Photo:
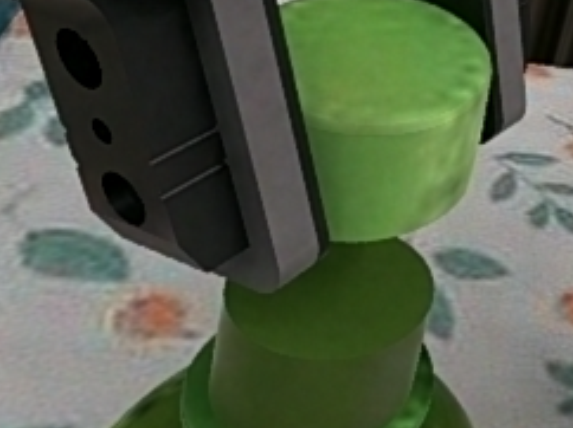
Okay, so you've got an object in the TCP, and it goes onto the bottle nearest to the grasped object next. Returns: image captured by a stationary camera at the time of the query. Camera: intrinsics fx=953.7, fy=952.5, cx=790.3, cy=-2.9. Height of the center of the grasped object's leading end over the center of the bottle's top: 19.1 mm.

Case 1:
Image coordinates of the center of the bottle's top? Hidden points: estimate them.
(334, 285)
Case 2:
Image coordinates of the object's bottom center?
(357, 160)
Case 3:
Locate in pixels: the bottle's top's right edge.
(435, 292)
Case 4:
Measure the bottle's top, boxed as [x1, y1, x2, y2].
[222, 221, 434, 360]
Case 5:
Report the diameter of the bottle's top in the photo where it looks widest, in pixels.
212
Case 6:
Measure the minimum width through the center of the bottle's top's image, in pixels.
138
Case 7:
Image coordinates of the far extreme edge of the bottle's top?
(346, 222)
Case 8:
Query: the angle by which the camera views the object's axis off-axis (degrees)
48
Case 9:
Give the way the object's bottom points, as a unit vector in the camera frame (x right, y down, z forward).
[-0.31, 0.84, 0.46]
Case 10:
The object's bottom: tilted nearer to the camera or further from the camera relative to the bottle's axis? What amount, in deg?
5° further
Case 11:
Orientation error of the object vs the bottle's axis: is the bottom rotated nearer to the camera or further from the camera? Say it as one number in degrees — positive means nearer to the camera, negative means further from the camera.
-5
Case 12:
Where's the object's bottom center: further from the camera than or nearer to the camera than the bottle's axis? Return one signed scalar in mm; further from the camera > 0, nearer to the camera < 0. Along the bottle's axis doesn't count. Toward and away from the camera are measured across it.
2.6
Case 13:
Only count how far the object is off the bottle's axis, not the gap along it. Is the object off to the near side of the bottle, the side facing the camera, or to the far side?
far
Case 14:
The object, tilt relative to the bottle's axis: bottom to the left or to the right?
Right
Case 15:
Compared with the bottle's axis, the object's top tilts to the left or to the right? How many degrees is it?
3° left
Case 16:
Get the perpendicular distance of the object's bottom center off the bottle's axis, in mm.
2.6
